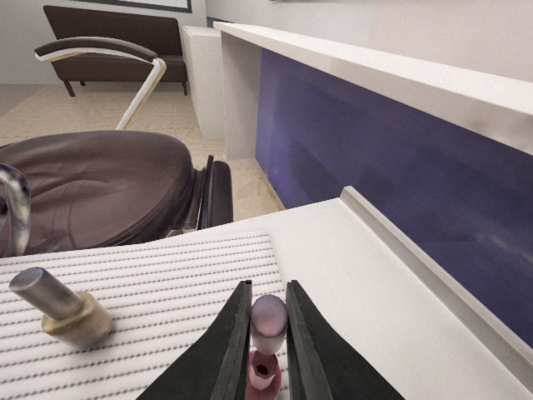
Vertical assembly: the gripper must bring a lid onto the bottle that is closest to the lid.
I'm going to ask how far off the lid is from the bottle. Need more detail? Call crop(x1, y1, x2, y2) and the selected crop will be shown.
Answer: crop(190, 260, 330, 400)
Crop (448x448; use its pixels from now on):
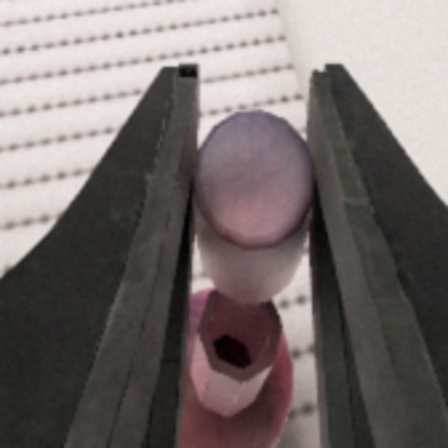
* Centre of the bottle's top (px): (240, 327)
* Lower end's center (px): (250, 237)
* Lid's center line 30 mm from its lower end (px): (254, 181)
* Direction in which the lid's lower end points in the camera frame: [-0.01, 0.69, 0.73]

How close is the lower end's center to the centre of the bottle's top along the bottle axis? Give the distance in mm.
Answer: Can't tell exactly when looking along the axis: roughly 0 to 12 mm. A look from the side would settle it.
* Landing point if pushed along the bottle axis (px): (246, 249)

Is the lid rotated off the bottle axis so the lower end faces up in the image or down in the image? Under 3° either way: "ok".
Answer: Up

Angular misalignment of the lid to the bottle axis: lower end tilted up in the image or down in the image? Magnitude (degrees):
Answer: Up, 6°

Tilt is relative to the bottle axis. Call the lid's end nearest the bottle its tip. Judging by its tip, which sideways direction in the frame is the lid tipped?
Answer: Right

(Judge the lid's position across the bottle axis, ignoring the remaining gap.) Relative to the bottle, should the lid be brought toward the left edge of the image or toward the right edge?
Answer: It should be brought toward the left edge.

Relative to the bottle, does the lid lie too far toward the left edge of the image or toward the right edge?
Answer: It lies too far toward the right edge.

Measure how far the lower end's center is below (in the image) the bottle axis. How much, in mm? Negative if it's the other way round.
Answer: -10

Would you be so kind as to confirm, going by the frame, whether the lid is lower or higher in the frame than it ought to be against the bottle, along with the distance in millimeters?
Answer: Higher, 10 mm
